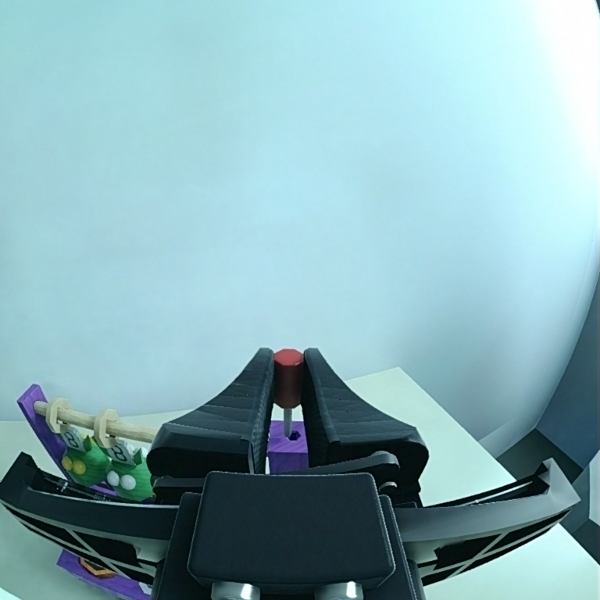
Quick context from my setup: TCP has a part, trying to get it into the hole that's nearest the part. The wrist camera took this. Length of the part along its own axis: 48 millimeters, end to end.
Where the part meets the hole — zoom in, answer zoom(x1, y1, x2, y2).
zoom(220, 370, 320, 470)
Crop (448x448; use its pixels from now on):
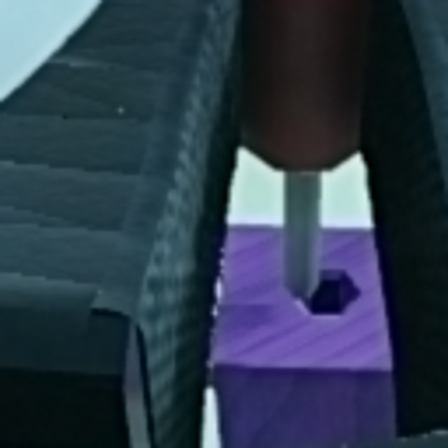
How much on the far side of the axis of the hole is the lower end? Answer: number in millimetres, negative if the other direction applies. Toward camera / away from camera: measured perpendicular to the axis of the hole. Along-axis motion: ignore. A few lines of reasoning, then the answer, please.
Lower end at (300, 295), hole at (324, 292)
Gap along the axis ≈ 2.7 mm
Pushed straight in, it lands at (300, 310)
Its miss has a component of 18.5 px closer to the camera
Scale that way ≈ 6.55 px/mm
Offset = 18.5 / 6.55 = 2.8 mm
So: -2.8
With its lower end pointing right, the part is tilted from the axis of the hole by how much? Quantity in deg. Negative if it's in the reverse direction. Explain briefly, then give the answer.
Lower end at (300, 295)
30 mm back along its center line: (303, 89)
If it were straight, that would be at (298, 92)
The difference has a component of 5.6 px right
At about 10.37 px/mm, that's 5.6 / 10.37 = 0.5 mm
Its upper end leans asin(0.5 / 30) = 1° that way, so its lower end points left
So: -1
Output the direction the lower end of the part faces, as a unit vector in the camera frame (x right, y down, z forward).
[-0.04, 0.93, 0.37]
